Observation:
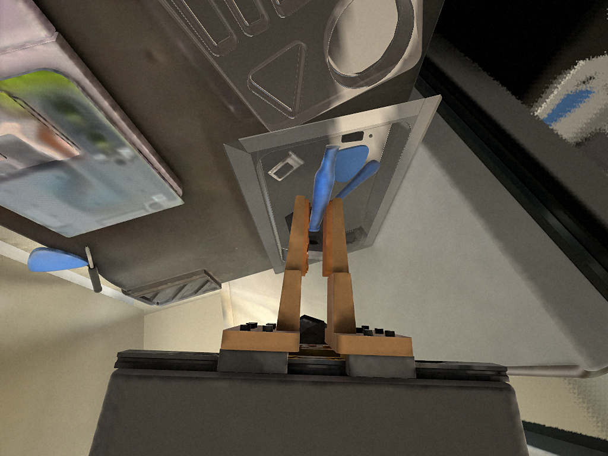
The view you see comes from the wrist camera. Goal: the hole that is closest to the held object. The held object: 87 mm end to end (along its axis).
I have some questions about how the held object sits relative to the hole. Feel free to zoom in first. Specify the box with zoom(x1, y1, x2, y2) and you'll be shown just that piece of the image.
zoom(260, 190, 360, 290)
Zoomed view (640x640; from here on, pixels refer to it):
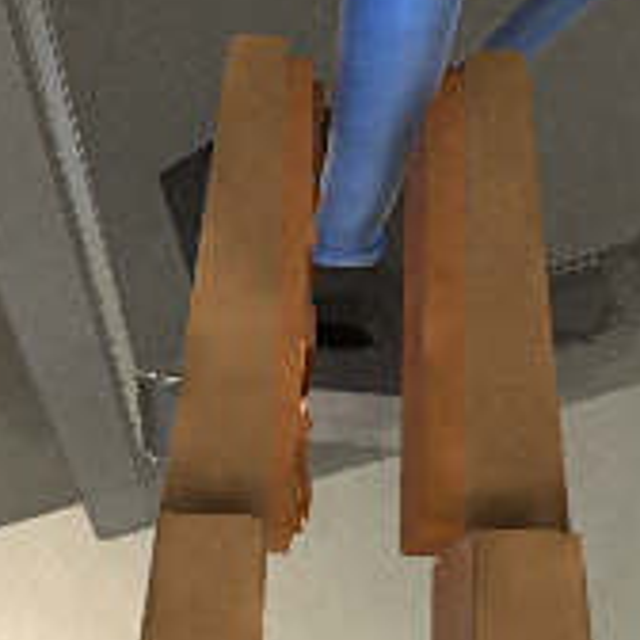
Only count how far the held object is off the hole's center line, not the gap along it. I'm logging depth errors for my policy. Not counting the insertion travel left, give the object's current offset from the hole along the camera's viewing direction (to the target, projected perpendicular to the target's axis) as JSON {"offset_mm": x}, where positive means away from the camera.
{"offset_mm": 4.6}
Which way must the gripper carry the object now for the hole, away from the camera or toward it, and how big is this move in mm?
Toward the camera, 4.6 mm.
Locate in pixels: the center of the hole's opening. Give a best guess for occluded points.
[336, 321]
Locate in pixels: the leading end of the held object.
[334, 257]
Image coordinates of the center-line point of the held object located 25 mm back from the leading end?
[355, 170]
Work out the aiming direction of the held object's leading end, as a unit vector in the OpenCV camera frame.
[-0.04, 0.30, 0.95]
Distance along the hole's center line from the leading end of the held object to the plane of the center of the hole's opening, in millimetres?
Hard to tell when looking along the axis: about 0 to 15 mm. A side view would help.
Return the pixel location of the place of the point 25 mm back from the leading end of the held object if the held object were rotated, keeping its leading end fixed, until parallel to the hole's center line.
[350, 175]
